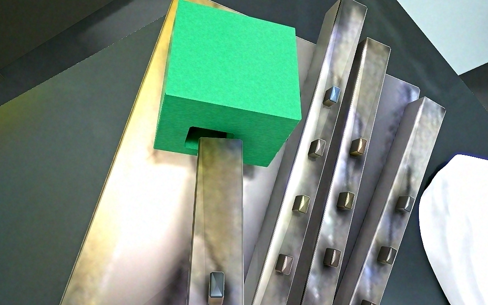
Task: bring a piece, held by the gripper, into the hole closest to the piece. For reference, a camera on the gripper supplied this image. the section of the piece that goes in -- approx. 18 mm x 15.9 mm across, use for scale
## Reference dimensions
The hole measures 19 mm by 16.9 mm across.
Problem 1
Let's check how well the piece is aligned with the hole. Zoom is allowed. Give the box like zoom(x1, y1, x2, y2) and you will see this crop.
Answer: zoom(90, 40, 350, 300)
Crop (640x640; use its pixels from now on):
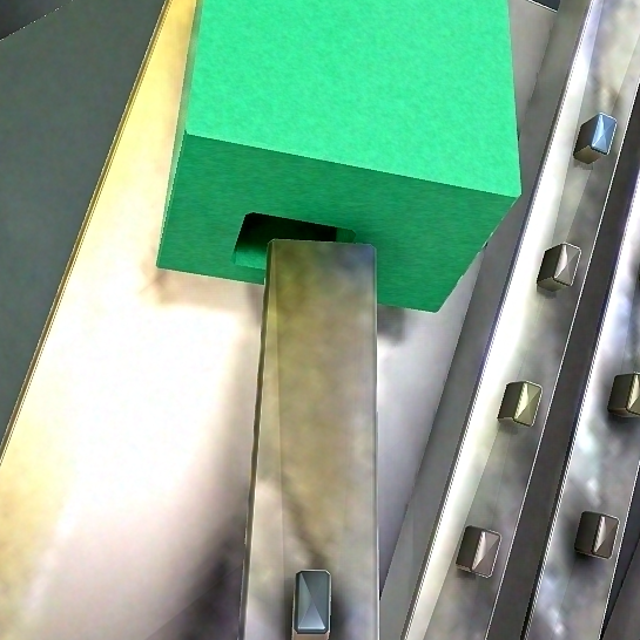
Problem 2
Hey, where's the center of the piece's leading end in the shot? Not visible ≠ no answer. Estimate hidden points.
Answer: [320, 266]
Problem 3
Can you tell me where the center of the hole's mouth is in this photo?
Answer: [292, 247]
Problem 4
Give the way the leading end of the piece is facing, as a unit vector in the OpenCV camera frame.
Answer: [-0.01, -0.79, 0.61]
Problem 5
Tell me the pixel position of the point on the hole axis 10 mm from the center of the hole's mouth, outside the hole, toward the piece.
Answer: [288, 297]
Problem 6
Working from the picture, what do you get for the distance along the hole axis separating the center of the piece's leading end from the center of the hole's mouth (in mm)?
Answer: 4 mm
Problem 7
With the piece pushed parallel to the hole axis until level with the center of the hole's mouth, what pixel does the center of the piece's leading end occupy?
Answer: [321, 248]
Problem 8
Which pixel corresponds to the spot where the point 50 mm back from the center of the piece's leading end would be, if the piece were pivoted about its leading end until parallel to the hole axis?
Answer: [305, 556]
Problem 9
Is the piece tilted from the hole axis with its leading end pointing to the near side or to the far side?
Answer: Far side
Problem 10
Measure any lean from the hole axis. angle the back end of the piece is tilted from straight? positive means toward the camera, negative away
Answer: +6°
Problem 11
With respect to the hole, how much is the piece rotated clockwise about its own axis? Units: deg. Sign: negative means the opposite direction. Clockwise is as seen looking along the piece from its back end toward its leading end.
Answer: -11
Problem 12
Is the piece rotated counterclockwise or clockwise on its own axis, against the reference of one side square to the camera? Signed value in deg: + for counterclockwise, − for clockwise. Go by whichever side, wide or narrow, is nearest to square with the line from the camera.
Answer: -2
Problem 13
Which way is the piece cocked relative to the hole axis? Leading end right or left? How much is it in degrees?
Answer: Left, 1 degree
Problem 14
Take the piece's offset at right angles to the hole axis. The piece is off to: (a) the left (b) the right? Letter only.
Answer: b
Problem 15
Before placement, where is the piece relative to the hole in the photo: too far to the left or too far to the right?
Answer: It's too far to the right.
